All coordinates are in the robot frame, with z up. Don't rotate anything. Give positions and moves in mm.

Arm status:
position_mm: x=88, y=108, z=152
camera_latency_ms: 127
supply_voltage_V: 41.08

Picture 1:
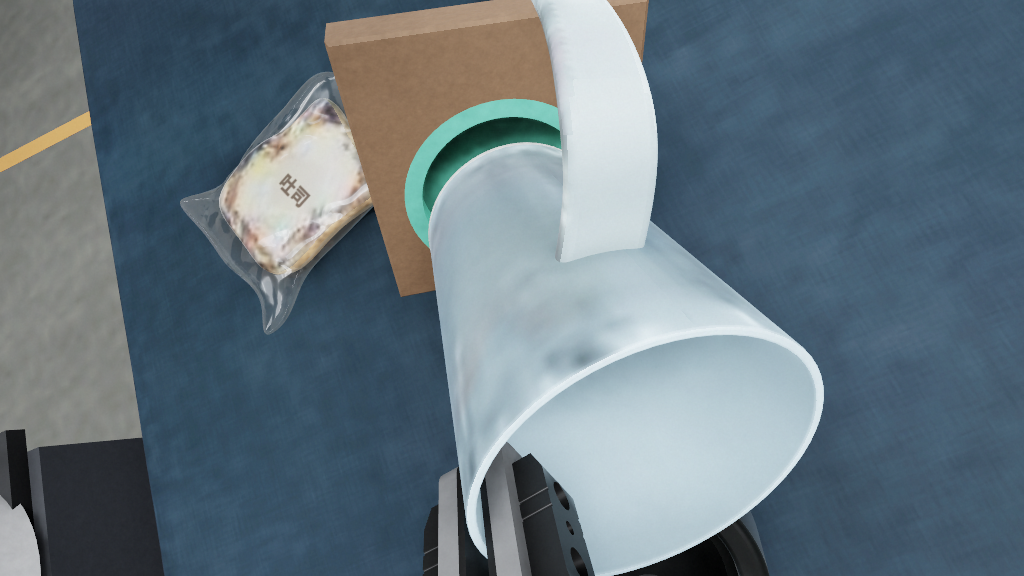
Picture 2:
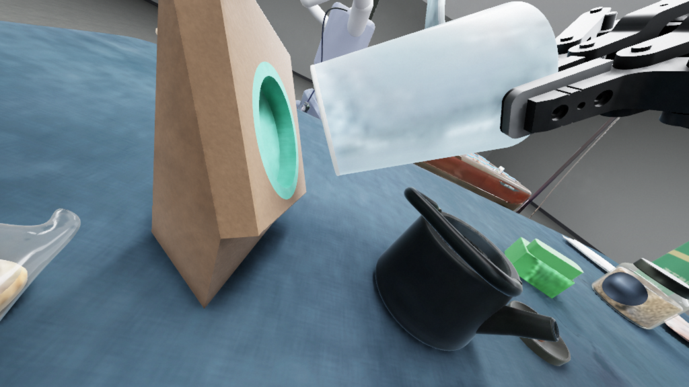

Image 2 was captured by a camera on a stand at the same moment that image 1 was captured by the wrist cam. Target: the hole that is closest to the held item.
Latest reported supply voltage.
41.08 V
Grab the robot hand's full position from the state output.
x=88, y=108, z=152
